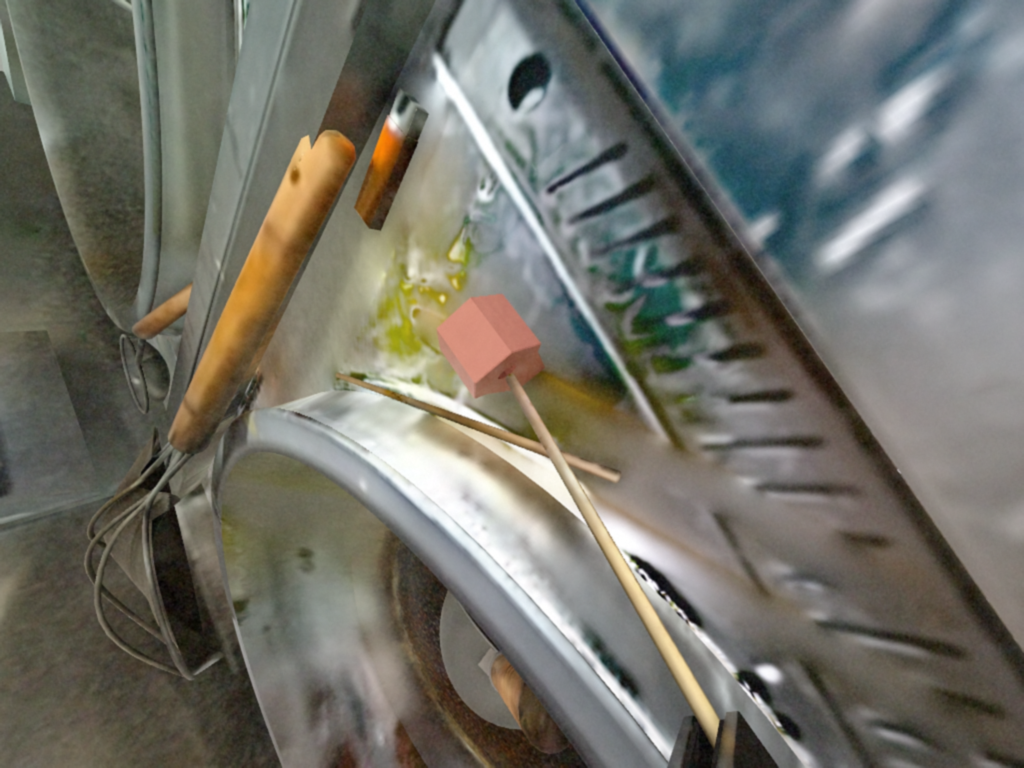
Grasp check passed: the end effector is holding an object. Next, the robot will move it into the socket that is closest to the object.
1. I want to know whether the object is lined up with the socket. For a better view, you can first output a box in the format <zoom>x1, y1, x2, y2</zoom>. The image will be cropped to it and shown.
<zoom>460, 340, 560, 440</zoom>
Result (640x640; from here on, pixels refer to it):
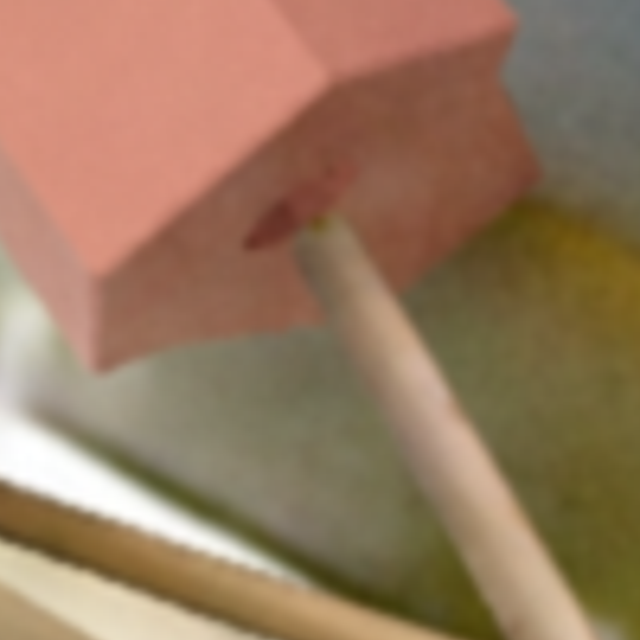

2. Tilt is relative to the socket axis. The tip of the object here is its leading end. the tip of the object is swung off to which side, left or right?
right

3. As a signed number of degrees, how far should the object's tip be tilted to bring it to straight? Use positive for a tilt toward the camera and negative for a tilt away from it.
+11°

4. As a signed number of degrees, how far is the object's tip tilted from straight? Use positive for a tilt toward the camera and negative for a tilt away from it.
-11°

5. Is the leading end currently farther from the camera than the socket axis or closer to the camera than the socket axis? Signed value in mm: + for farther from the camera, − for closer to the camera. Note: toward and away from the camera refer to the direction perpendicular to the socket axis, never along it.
0.3
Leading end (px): x=315, y=228
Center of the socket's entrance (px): x=302, y=206
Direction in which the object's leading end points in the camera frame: [-0.45, -0.79, 0.41]
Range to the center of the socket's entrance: 15.8 cm
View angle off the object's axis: 64 deg
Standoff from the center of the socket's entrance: 1.7 mm
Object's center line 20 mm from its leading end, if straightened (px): x=486, y=460
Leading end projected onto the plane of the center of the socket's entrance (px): x=301, y=208
